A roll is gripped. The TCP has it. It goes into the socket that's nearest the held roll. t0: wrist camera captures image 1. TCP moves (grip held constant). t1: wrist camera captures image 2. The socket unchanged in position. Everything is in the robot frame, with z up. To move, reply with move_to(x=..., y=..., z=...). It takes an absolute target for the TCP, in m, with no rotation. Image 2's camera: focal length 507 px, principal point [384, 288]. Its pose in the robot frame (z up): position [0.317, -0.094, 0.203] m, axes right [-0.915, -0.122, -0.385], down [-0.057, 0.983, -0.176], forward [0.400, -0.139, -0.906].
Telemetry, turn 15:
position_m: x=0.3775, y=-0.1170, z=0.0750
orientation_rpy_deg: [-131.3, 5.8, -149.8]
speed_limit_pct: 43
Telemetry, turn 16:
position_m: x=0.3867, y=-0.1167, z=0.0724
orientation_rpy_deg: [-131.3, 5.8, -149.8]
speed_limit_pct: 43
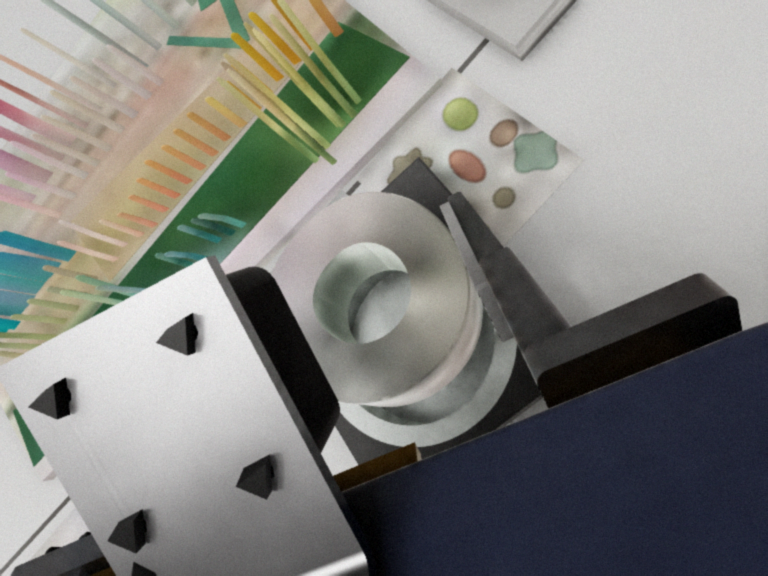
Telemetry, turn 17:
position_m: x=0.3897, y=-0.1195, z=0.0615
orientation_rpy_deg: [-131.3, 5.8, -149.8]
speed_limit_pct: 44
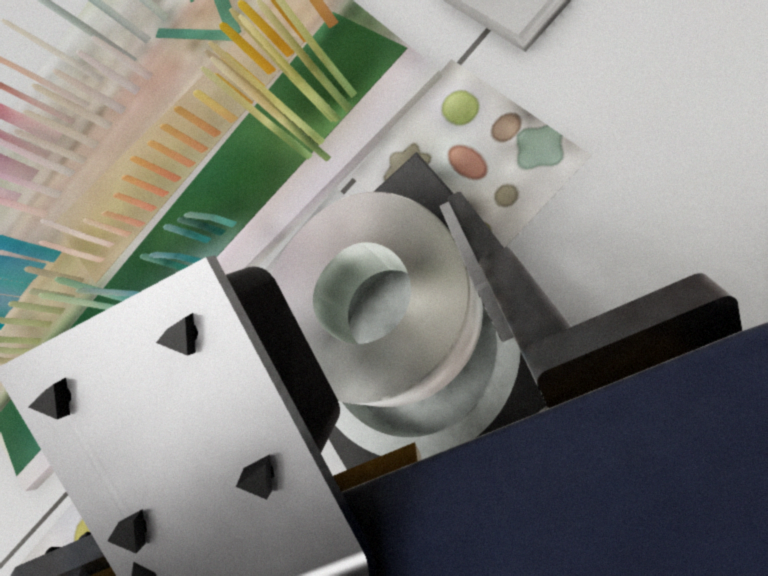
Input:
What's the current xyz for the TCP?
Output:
x=0.3897, y=-0.1195, z=0.0615

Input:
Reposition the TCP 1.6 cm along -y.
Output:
move_to(x=0.3897, y=-0.1355, z=0.0615)

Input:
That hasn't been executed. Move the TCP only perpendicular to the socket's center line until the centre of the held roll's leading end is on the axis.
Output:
move_to(x=0.3858, y=-0.1097, z=0.0615)

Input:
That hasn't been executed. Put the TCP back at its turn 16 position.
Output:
move_to(x=0.3867, y=-0.1167, z=0.0724)
